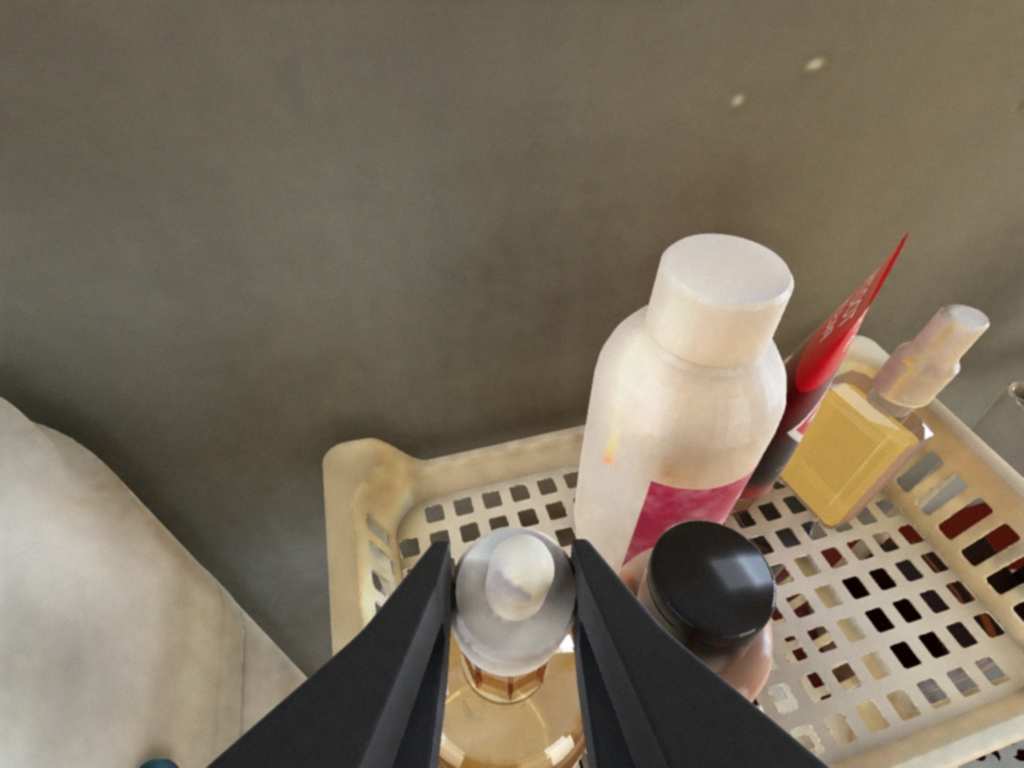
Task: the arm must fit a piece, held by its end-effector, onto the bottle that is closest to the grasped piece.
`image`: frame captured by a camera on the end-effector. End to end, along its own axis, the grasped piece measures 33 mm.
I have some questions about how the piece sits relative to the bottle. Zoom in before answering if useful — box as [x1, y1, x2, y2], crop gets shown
[350, 448, 670, 768]
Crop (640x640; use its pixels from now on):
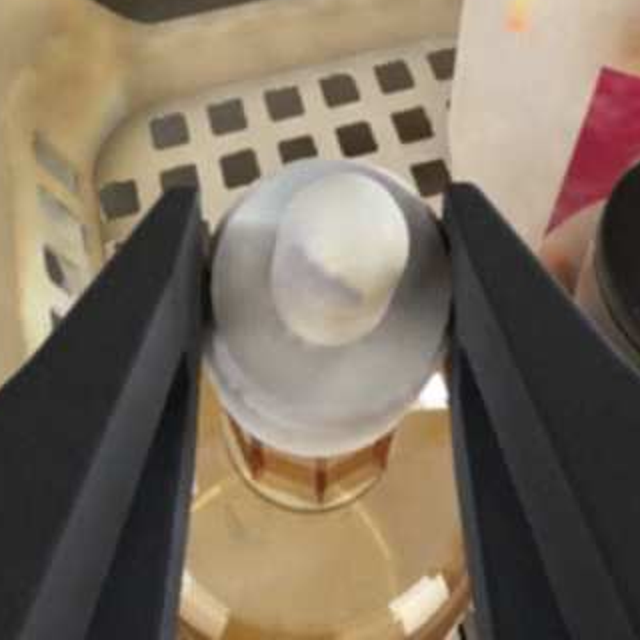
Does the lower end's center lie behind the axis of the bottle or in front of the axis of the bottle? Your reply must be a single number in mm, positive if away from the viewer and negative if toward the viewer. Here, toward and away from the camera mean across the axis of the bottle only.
+3.1
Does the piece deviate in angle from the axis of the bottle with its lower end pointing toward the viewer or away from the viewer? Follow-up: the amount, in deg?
away, 10.5°
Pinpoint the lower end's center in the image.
(318, 323)
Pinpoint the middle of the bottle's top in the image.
(313, 365)
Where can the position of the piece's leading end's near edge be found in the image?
(318, 457)
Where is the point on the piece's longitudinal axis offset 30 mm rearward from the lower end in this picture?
(320, 252)
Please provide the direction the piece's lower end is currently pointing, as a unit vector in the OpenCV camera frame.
[-0.01, 0.54, 0.84]
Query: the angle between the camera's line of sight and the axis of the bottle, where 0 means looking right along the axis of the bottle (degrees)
18.6°
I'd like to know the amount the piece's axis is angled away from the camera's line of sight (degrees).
10.0°
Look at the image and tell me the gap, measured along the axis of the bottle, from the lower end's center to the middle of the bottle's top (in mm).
3.2 mm
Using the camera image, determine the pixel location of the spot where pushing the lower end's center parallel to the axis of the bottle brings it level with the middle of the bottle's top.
(318, 334)
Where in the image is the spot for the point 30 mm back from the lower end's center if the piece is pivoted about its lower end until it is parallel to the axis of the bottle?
(319, 186)
